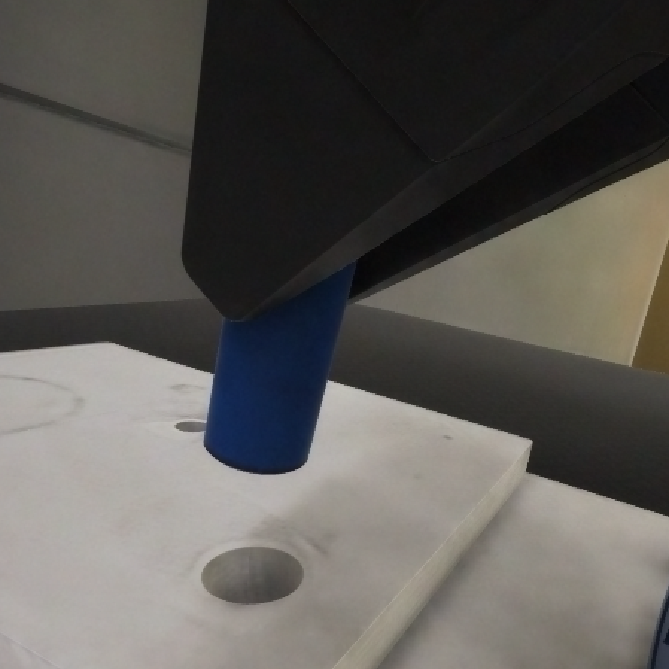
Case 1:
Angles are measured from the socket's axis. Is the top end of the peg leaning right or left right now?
Right

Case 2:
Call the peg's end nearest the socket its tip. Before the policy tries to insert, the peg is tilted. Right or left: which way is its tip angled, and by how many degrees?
Left, 6.6 degrees

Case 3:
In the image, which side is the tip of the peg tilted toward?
Left

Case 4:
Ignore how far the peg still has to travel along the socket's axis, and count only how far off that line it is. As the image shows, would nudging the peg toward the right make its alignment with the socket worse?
No

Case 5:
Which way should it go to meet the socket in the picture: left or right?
Right

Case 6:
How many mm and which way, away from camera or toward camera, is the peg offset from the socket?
3.5 mm toward the camera.

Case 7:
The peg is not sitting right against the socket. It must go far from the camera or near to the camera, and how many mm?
Far from the camera, by 3.5 mm.

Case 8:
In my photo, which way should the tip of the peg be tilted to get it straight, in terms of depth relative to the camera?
Toward the camera
